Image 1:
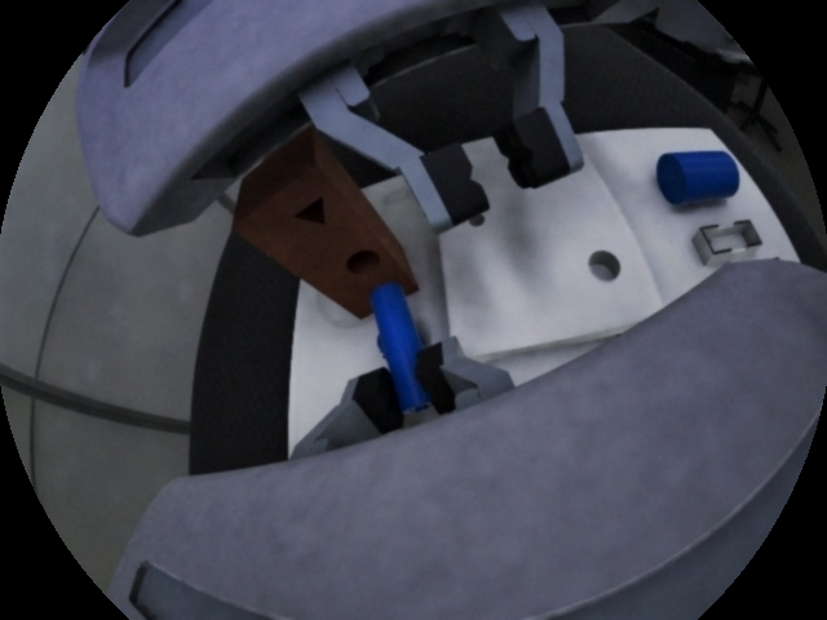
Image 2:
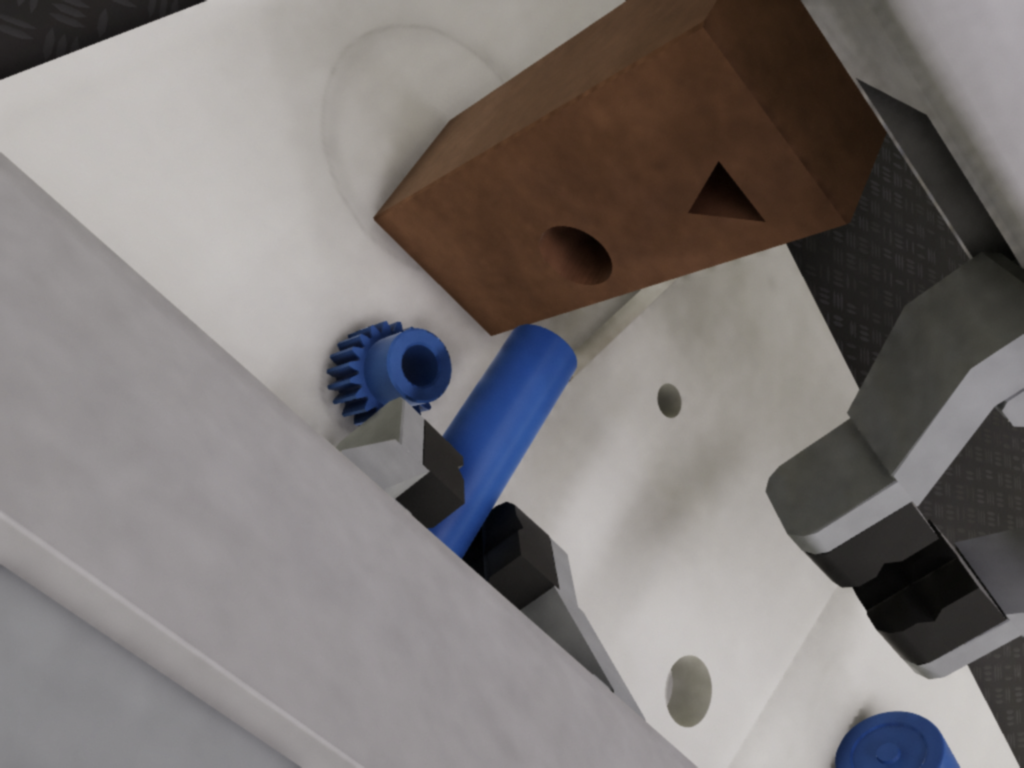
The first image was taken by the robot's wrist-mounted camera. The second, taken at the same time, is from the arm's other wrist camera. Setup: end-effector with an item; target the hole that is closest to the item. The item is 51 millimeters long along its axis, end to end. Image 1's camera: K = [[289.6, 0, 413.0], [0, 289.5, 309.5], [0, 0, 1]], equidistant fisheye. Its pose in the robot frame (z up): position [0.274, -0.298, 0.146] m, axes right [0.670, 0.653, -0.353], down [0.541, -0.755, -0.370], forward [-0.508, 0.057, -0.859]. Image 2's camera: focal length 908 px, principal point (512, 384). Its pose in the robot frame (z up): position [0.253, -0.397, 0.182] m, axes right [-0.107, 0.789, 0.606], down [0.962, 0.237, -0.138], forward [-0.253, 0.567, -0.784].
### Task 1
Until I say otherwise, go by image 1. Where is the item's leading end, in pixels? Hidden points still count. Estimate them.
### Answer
(386, 292)
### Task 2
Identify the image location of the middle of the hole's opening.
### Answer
(363, 262)
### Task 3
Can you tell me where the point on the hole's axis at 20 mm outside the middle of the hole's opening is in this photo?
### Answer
(373, 297)
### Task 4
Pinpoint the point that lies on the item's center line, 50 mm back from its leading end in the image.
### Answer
(421, 408)
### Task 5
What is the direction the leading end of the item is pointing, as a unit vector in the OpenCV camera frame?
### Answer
[-0.29, -0.84, 0.46]
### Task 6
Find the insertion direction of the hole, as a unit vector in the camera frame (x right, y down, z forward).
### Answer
[-0.31, -0.82, 0.48]
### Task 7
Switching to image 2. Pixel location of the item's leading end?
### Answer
(545, 348)
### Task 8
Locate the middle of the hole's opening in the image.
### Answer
(575, 256)
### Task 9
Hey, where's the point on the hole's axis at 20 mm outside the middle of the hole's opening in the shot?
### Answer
(531, 328)
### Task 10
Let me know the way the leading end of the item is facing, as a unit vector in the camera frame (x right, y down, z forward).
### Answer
[0.47, -0.74, 0.48]
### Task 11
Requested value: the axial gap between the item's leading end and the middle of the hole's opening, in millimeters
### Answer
19.7 mm
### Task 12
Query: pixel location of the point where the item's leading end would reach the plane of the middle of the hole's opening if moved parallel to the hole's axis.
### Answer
(587, 277)
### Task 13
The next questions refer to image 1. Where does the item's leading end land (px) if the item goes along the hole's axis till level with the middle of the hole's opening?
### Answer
(375, 258)
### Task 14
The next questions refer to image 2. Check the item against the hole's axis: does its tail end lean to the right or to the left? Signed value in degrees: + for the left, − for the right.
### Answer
2
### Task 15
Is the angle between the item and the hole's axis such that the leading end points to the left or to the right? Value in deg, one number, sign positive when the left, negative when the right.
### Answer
-2
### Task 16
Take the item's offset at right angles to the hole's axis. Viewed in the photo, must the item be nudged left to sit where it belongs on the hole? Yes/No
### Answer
Yes
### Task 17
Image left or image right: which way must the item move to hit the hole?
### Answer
Image left
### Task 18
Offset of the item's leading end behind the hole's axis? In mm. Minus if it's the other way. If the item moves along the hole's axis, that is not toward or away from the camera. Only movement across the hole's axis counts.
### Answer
3.9
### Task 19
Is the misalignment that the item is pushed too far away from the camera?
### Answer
Yes
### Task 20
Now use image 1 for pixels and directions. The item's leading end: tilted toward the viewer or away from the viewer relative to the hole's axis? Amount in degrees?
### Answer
Toward, 1°
